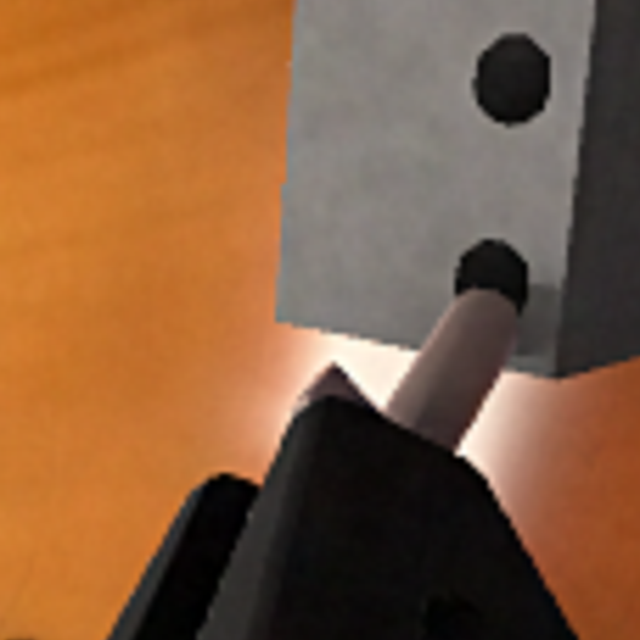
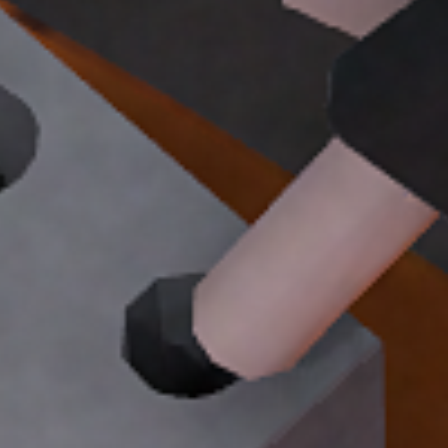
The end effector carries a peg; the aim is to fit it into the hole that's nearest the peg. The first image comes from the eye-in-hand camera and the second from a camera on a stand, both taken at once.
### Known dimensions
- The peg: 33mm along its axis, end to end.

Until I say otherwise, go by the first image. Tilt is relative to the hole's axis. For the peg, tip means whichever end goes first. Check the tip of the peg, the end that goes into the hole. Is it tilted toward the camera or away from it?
Away from it
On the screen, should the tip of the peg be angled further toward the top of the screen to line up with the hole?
No
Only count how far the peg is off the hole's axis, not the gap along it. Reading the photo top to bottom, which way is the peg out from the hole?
Toward the bottom
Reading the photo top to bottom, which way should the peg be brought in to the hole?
Toward the top
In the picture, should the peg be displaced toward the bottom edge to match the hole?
No
